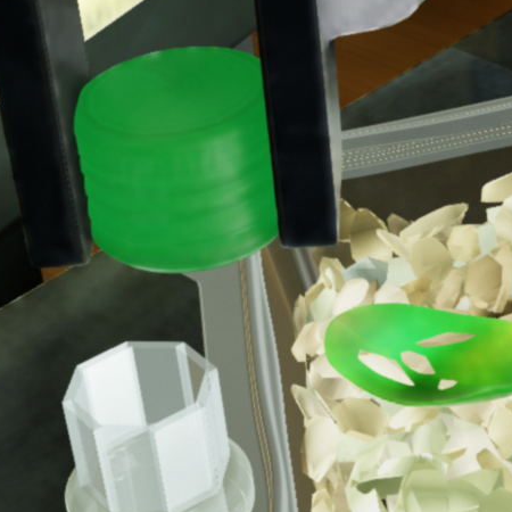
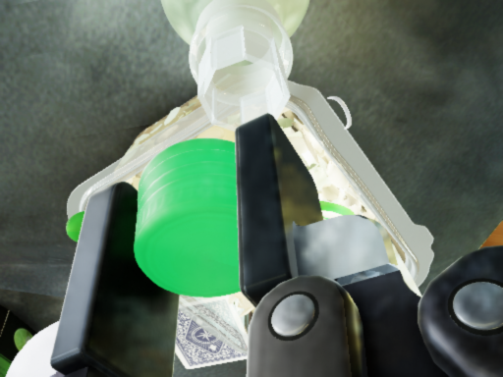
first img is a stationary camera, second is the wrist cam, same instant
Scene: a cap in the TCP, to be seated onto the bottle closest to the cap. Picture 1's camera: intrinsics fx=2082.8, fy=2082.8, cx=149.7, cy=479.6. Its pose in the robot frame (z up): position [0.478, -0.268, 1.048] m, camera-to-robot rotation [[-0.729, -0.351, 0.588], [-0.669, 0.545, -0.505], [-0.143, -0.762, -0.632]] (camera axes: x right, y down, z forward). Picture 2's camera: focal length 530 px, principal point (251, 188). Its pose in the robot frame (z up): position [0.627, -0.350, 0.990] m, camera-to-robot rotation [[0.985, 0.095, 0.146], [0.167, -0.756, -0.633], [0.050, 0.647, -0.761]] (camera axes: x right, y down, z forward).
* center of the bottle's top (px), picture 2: (244, 96)
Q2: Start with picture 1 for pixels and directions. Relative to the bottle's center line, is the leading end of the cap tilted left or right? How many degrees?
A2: 0°
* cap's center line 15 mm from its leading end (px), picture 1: (177, 112)
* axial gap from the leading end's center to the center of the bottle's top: 23 mm
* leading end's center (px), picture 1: (195, 223)
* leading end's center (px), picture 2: (206, 185)
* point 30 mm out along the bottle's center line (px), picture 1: (102, 186)
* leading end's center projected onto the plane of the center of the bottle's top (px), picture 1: (218, 373)
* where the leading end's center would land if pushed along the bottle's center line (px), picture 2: (208, 120)
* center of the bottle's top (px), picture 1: (139, 385)
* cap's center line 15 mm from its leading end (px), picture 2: (208, 243)
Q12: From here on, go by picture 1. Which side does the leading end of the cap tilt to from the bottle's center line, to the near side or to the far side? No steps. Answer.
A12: near side
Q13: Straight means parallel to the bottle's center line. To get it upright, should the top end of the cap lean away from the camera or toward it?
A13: toward
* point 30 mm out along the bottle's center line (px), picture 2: (250, 184)
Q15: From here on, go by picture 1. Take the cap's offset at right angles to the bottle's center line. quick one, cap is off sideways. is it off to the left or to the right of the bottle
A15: to the right
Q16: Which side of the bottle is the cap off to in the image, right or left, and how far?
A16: Right, 10 mm
